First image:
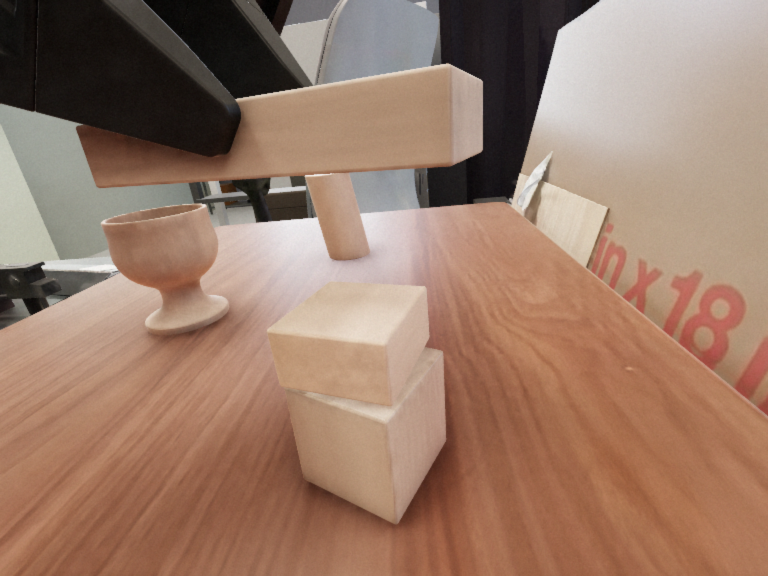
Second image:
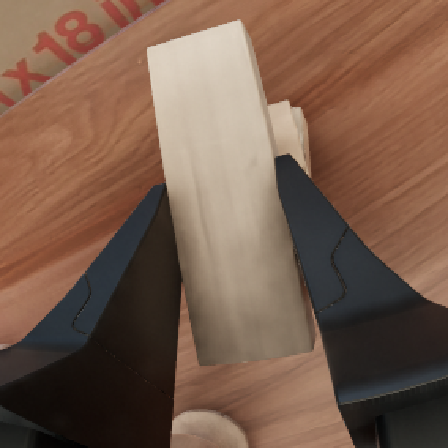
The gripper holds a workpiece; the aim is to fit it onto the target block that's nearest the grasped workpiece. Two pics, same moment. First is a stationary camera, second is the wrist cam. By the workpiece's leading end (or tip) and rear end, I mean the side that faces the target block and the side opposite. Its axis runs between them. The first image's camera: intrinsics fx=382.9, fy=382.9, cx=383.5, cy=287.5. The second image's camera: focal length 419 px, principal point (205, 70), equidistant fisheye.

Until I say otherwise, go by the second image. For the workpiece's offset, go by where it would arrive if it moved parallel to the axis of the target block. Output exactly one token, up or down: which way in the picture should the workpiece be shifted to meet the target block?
up
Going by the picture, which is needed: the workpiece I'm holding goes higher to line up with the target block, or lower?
higher
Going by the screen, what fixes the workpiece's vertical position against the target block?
Bring it higher
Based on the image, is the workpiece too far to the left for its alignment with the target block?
Yes
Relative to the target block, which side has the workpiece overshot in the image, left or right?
Left
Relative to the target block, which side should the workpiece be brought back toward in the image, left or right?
Right
